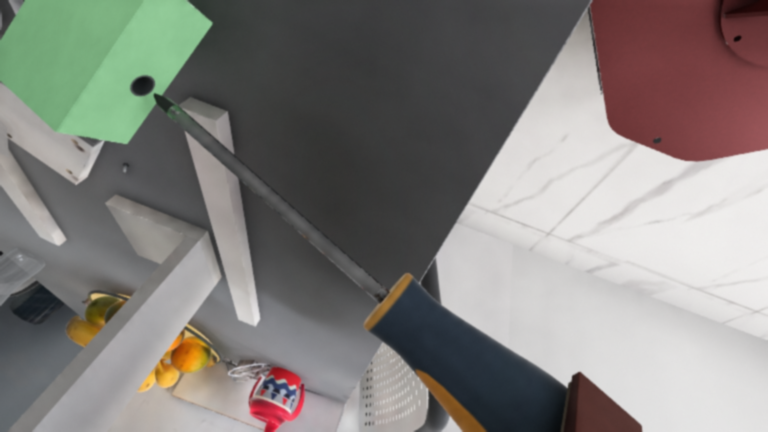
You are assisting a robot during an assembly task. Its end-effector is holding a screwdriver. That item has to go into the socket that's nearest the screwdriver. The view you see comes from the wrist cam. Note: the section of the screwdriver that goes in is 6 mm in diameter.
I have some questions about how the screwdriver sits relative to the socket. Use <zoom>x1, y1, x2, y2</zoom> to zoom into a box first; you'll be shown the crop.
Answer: <zoom>110, 50, 220, 160</zoom>
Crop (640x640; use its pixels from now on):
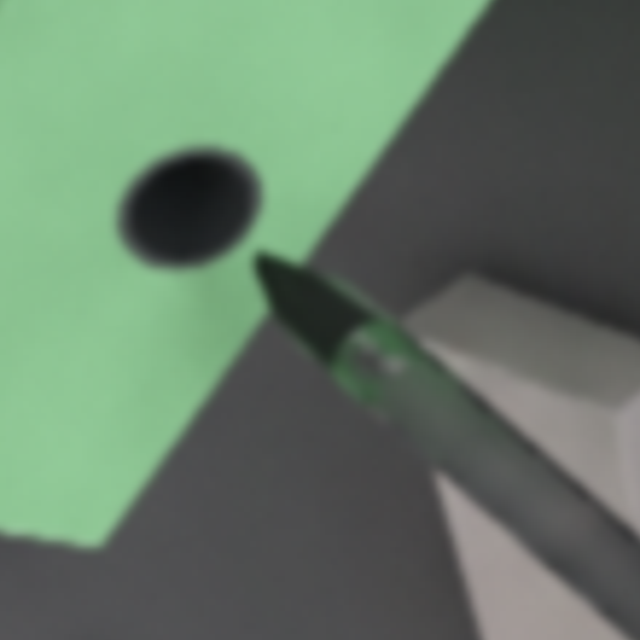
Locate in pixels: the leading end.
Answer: x=262, y=258
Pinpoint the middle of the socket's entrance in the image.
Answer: x=191, y=209
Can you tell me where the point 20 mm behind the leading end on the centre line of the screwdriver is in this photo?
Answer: x=449, y=424
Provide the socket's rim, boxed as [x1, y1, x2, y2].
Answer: [128, 156, 252, 261]
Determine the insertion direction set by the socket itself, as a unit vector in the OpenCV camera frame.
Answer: [-0.75, -0.66, 0.05]
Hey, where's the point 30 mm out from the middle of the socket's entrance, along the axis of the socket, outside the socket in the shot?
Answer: x=484, y=473
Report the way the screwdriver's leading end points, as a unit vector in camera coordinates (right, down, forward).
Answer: [-0.76, -0.64, 0.11]
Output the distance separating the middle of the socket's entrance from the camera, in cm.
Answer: 18.5 cm
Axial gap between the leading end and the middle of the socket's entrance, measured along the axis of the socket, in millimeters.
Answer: 6 mm
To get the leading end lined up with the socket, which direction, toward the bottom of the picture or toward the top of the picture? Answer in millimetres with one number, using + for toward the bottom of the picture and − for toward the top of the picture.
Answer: 1
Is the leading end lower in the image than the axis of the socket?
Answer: No
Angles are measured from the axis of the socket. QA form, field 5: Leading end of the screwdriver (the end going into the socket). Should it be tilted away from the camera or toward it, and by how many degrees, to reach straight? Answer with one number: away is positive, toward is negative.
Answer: -4°
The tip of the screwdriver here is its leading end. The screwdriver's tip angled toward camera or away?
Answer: away
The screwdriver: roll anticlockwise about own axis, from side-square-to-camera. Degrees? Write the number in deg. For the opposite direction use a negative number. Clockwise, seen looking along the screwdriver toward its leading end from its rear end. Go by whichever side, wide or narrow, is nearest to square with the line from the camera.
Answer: 18
